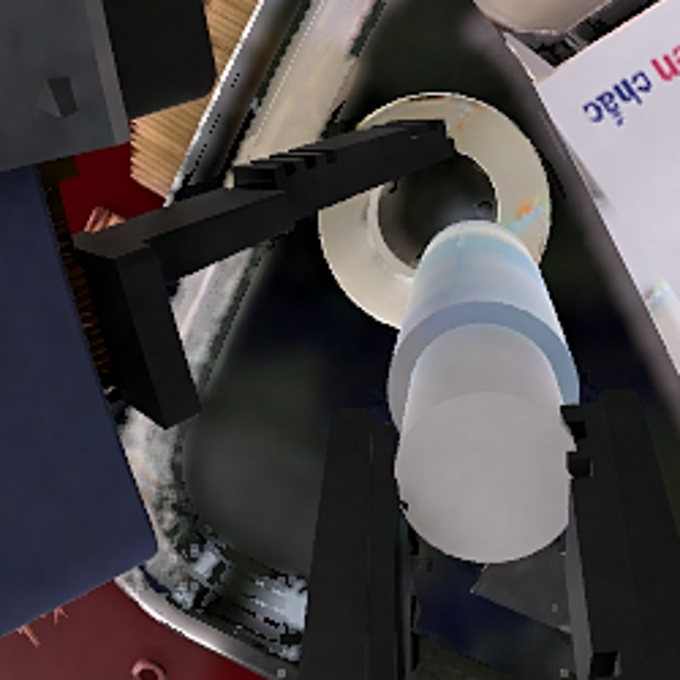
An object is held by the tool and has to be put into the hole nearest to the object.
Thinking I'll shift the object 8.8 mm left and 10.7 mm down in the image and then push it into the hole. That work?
No. That move goes the wrong way. Swing the object's tail end 5° up in the image, pivoting on its leading end. Move the object 8.8 mm left and 10.7 mm up in the image. Then guide it straight in.

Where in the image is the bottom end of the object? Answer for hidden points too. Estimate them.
[477, 278]

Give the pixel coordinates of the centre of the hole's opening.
[433, 213]

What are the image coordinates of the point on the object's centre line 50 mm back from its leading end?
[481, 360]

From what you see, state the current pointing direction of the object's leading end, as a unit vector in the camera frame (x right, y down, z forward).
[-0.03, -0.31, 0.95]

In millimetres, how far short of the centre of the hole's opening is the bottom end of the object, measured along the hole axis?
Can't tell exactly from nearly end-on: about 7 to 26 mm. A side view would settle it.

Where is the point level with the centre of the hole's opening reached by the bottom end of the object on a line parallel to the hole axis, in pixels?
[477, 266]
